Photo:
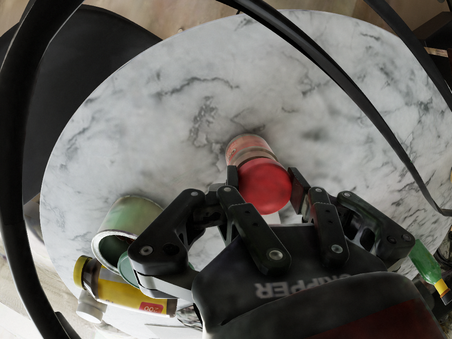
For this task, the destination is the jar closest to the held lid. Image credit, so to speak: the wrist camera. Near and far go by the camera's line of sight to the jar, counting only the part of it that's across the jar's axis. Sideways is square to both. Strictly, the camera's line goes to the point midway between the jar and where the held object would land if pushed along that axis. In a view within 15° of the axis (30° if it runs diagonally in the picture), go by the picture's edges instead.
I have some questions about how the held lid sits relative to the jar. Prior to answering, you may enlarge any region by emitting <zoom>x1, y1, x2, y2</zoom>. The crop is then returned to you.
<zoom>210, 140, 310, 240</zoom>
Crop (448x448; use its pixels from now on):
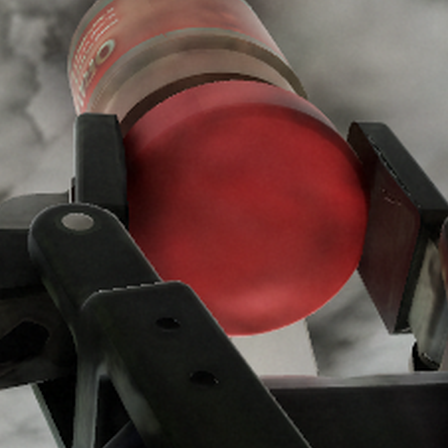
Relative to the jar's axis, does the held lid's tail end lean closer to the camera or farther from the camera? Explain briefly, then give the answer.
If it were straight, the held lid would be seen about 35° from end-on
It's seen about 29° from end-on
Its tail end leans 35 - 29 = 6° closer to the camera, so its leading end points farther from the camera
Final answer: closer
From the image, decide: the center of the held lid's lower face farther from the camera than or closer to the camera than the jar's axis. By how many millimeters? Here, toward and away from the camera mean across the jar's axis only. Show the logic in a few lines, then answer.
Leading end at [230, 198], jar at [215, 171]
Gap along the axis ≈ 10.5 mm
Pushed straight on, it lands at [219, 167]
Its miss has a component of 2.5 px closer to the camera
Scale that way ≈ 4.57 px/mm
Offset = 2.5 / 4.57 = 0.5 mm
Final answer: 0.5 mm closer
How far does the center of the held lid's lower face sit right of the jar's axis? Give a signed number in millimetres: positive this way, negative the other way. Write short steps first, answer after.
Leading end at [230, 198], jar at [215, 171]
Gap along the axis ≈ 10.5 mm
Pushed straight on, it lands at [219, 167]
Its miss has a component of 5.6 px right
Scale that way ≈ 5.47 px/mm
Offset = 5.6 / 5.47 = 1.0 mm
Final answer: +1.0
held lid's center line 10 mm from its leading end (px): [241, 225]
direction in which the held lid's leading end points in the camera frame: [-0.03, -0.39, 0.92]
